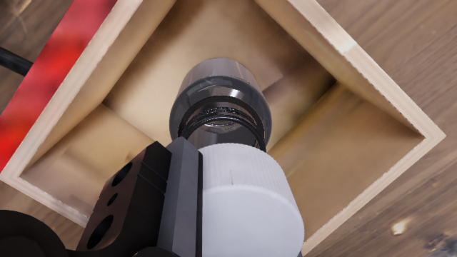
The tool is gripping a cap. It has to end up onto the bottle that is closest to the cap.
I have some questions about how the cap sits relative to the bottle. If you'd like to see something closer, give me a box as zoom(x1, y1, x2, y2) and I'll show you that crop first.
zoom(130, 37, 350, 257)
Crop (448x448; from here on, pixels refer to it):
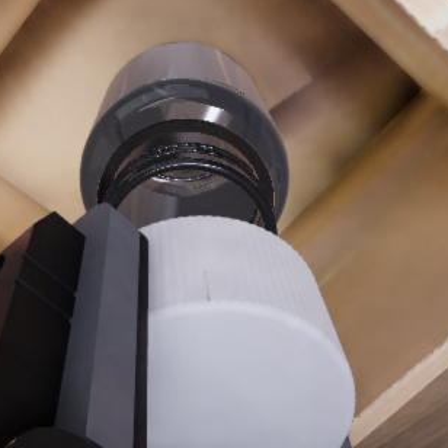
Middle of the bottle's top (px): (187, 245)
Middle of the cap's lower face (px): (195, 322)
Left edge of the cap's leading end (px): (68, 333)
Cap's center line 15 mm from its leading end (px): (205, 402)
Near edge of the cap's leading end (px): (191, 215)
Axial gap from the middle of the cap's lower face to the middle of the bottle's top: 22.9 mm
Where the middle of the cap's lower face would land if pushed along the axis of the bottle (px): (191, 248)
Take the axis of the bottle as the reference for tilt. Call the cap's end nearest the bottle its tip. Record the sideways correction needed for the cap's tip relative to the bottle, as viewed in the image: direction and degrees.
Right, 3°
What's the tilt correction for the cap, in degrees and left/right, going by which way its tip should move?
3° right
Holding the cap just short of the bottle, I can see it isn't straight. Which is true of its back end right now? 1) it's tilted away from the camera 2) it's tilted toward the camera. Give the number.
1
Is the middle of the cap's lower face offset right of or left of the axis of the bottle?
Right
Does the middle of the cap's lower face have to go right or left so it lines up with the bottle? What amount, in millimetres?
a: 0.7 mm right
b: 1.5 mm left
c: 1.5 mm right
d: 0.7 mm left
d
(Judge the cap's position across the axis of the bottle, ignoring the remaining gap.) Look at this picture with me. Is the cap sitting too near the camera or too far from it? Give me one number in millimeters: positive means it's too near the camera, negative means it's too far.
-0.6 mm
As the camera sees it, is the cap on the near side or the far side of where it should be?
the far side
